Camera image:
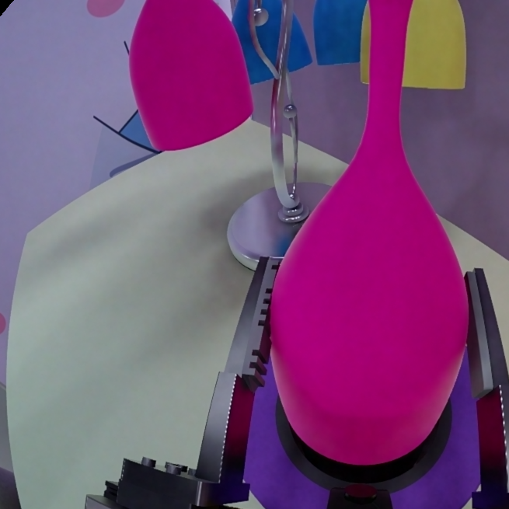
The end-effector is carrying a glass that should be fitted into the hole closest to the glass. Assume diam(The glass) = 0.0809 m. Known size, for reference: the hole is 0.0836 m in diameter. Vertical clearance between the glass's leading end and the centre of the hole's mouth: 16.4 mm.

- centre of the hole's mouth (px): [364, 408]
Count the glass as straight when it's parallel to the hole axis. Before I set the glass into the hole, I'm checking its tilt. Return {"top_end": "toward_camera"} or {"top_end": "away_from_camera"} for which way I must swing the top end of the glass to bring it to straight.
{"top_end": "toward_camera"}
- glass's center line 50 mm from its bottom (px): [367, 323]
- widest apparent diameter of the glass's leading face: 158 px
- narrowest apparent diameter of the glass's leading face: 135 px
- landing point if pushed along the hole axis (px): [361, 400]
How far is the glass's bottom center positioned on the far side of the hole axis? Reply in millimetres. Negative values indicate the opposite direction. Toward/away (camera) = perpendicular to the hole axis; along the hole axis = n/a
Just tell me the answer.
4.6
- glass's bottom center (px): [362, 388]
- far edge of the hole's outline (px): [369, 343]
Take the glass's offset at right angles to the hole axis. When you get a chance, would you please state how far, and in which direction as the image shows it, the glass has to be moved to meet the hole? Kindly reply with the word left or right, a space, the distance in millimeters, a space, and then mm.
right 1.7 mm
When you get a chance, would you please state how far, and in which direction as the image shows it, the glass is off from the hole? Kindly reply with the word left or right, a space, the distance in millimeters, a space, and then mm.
left 1.7 mm
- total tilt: 7°
